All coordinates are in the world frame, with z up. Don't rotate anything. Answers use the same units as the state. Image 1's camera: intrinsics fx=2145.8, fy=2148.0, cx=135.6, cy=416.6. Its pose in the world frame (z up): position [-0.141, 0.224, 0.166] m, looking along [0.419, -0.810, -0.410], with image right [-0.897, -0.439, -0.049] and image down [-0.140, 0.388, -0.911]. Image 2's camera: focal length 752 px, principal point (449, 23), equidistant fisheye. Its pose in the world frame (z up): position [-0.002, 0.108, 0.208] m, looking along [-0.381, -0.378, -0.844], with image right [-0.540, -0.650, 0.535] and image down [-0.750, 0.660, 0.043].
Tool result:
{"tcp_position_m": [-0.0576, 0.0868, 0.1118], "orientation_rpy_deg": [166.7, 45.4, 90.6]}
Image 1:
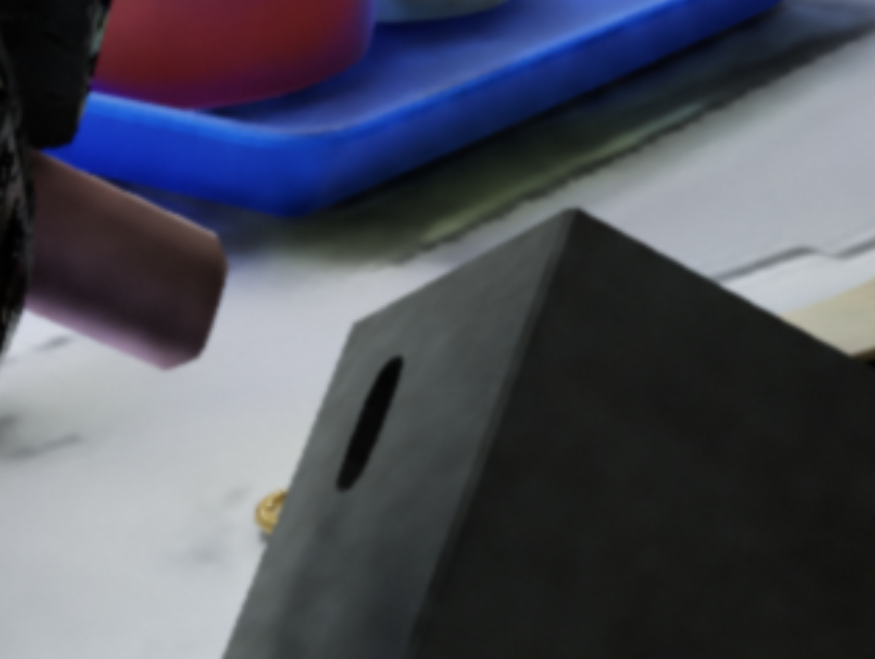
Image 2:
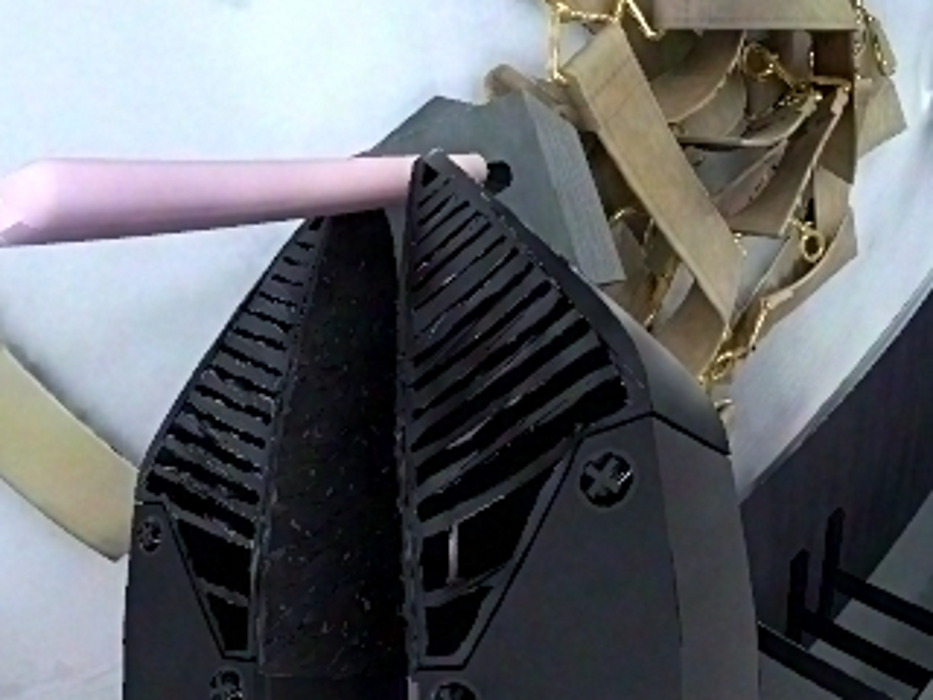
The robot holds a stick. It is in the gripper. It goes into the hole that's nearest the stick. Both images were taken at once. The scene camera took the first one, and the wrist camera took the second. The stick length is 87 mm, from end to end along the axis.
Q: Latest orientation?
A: [166.7, 45.4, 90.6]
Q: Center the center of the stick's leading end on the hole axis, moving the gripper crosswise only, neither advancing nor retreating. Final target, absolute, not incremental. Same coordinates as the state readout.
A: [-0.0565, 0.0874, 0.1098]
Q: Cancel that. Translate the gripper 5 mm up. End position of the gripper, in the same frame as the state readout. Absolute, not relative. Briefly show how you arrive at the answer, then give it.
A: Now at [-0.0576, 0.0868, 0.1118]
Move by [0.0000, 0.0000, 0.0050]
x: -0.0576 + 0.0000 = -0.0576
y: 0.0868 + 0.0000 = 0.0868
z: 0.1118 + 0.0050 = 0.1168
Answer: [-0.0576, 0.0868, 0.1168]
